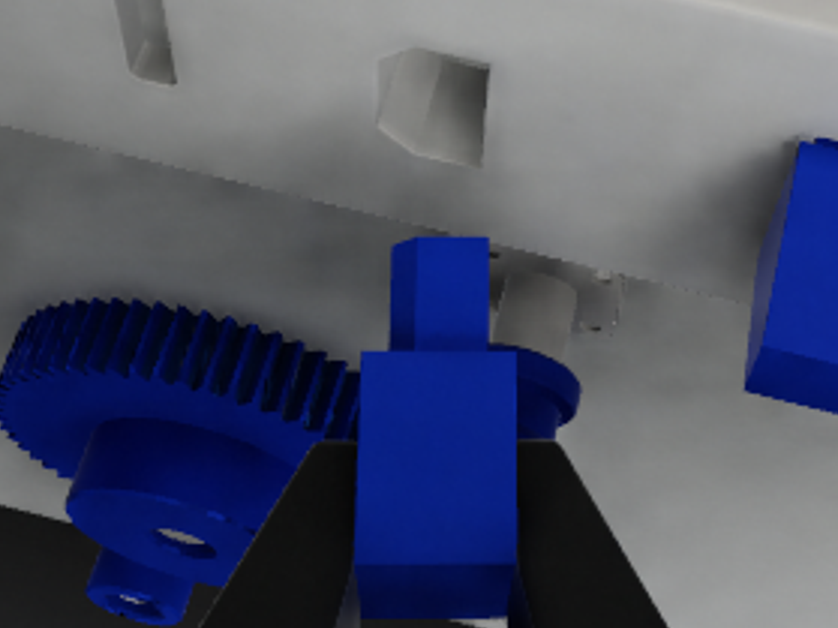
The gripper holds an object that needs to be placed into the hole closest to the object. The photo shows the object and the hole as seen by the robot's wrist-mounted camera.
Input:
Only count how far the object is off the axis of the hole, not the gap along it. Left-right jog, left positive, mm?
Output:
5.0 mm
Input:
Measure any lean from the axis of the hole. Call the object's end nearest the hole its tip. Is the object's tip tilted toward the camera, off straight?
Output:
Yes.
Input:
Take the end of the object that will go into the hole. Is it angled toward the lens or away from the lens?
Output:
Toward the lens
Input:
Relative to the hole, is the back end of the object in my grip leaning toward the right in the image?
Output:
Yes
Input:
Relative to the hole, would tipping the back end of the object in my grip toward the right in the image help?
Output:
No
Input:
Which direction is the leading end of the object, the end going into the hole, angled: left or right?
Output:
left
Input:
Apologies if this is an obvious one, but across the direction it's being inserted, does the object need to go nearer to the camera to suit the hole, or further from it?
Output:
further
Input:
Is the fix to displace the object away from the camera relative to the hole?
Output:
Yes
